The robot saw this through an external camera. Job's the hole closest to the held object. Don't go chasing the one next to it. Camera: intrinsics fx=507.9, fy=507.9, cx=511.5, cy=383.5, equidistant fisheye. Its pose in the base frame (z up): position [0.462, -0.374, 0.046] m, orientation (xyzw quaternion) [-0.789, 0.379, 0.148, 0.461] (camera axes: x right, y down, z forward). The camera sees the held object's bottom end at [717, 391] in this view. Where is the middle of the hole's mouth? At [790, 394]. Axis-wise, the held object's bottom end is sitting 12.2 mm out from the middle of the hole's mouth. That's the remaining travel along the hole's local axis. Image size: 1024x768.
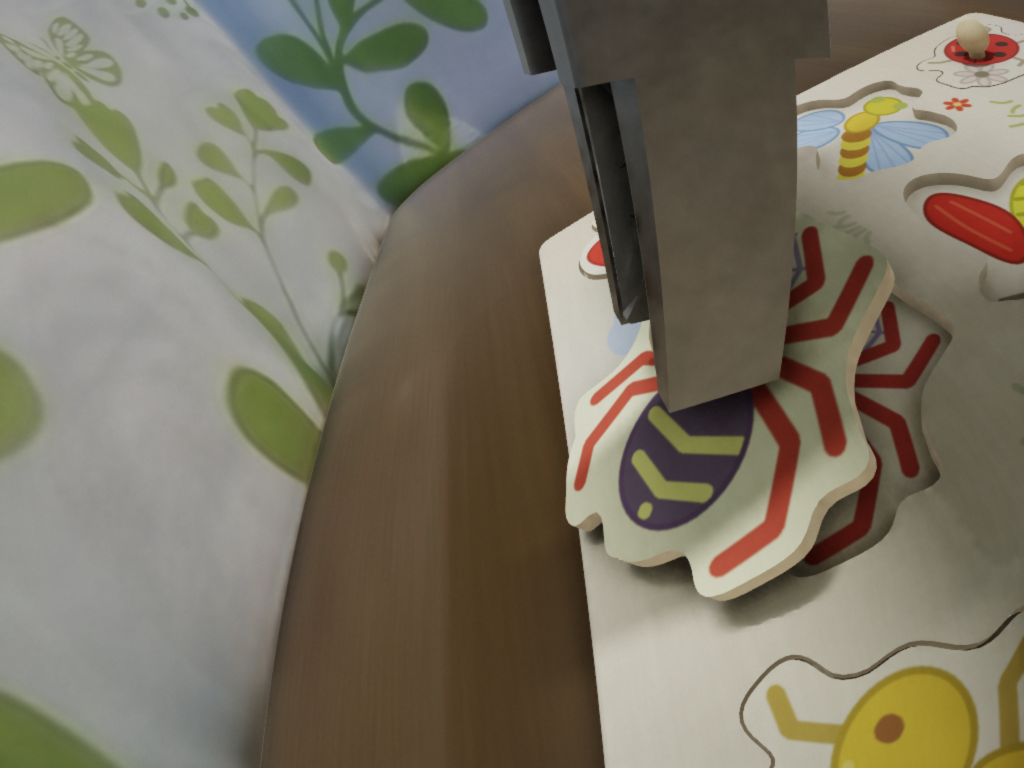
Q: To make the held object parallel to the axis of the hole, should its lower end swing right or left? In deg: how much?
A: Left, 15°
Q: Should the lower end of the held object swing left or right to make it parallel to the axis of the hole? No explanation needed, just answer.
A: Left
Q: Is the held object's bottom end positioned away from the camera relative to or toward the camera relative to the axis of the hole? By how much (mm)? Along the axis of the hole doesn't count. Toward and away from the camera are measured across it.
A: Toward, 3.4 mm
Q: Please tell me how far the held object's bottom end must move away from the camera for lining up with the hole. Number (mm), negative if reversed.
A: 3.4
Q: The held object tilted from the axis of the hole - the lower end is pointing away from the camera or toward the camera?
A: Away
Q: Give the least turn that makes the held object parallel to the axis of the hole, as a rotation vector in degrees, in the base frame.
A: [7, 14, 0]
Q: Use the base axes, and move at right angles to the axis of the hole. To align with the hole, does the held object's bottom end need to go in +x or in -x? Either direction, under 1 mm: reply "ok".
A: +x
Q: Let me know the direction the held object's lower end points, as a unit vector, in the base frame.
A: [0.24, -0.12, -0.96]
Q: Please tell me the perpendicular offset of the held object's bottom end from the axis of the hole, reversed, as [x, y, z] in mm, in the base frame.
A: [11.0, -4.1, 0.0]
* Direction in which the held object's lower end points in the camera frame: [0.78, 0.45, 0.44]
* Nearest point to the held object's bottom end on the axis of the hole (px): [773, 347]
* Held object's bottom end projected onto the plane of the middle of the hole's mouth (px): [739, 434]
